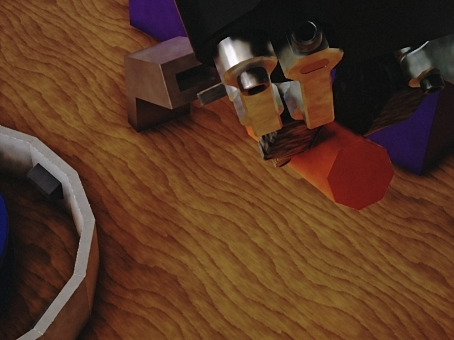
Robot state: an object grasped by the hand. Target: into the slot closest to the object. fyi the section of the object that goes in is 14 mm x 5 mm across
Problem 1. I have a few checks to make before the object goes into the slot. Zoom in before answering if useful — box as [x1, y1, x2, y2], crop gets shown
[120, 10, 290, 180]
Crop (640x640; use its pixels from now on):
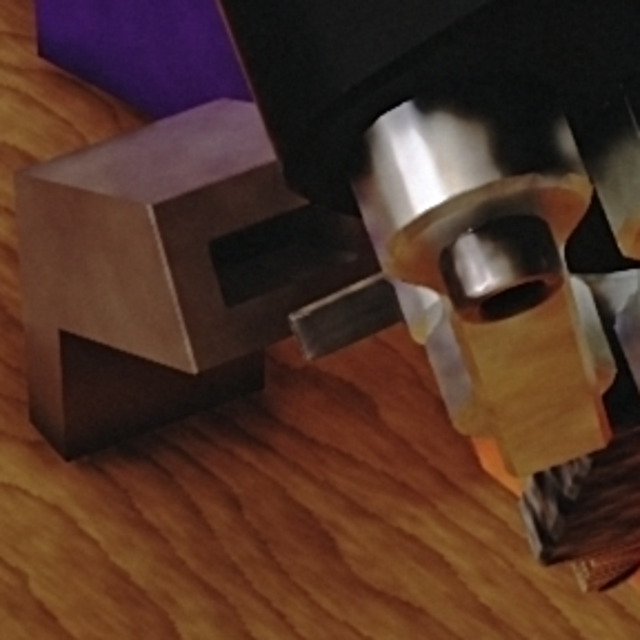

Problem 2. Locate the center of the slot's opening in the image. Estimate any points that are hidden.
(284, 249)

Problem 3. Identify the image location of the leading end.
(357, 308)

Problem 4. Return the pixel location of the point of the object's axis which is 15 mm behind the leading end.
(397, 337)

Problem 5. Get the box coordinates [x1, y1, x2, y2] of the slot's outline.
[207, 191, 359, 308]

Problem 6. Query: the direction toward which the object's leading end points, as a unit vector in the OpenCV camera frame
[-0.27, -0.26, 0.93]

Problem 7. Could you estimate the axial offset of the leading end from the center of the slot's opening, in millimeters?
25

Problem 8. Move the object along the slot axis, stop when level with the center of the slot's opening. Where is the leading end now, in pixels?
(248, 278)

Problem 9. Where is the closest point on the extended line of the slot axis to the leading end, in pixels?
(395, 277)

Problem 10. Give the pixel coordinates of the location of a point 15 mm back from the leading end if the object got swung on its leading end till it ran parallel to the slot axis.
(429, 327)

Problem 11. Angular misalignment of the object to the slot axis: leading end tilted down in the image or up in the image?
Up

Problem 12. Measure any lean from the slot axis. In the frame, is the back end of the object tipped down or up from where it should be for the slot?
down

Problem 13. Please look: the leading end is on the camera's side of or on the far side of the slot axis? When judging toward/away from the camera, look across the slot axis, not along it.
Camera's side

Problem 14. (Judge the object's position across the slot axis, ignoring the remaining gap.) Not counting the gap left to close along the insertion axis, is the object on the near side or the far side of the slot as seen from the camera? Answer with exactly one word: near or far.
near

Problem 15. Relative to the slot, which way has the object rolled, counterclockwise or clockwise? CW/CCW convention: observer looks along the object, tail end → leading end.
Counterclockwise

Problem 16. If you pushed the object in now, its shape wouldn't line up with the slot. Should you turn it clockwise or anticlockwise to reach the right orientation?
Turn it clockwise.

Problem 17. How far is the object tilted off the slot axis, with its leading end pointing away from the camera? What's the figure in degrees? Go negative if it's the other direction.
11

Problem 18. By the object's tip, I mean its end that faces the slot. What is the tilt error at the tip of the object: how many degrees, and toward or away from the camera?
11° away from the camera

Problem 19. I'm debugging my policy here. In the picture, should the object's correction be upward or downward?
Upward

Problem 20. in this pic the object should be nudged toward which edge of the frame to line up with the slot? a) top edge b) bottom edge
a
